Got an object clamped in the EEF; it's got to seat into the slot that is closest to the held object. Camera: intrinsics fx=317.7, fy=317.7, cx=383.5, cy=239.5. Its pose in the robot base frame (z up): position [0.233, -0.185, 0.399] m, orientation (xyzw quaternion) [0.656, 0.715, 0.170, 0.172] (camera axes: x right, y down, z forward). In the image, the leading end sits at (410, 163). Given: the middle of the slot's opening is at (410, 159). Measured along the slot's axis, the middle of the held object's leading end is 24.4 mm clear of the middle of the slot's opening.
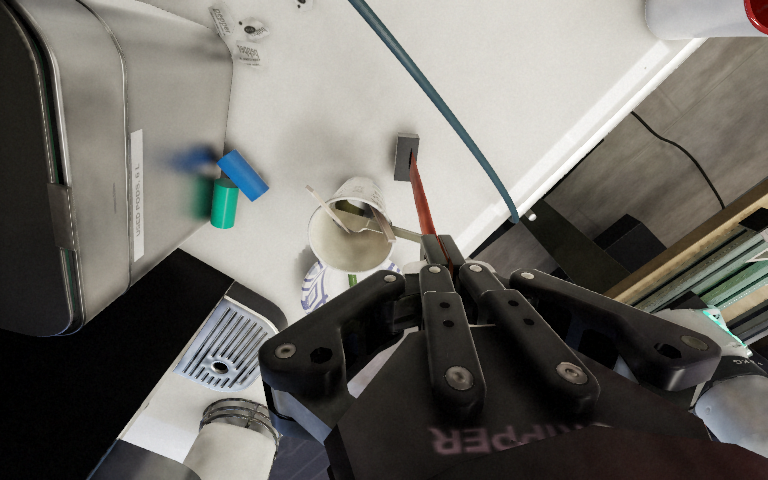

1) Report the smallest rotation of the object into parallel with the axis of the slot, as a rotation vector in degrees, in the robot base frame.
[1, 1, 0]
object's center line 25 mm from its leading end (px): (412, 169)
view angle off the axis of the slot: 14°
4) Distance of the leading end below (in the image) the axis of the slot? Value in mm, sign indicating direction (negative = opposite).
-1.3
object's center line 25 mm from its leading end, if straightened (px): (412, 170)
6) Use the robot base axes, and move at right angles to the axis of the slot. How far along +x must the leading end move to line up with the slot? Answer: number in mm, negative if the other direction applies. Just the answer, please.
1.3
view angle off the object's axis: 15°
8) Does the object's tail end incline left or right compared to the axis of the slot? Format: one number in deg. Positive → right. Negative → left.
1
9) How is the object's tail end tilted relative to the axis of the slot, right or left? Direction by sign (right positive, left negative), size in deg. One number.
1
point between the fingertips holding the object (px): (433, 251)
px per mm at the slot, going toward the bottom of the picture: 0.9
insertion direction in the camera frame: [0.02, -0.47, 0.88]
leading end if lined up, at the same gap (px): (411, 165)
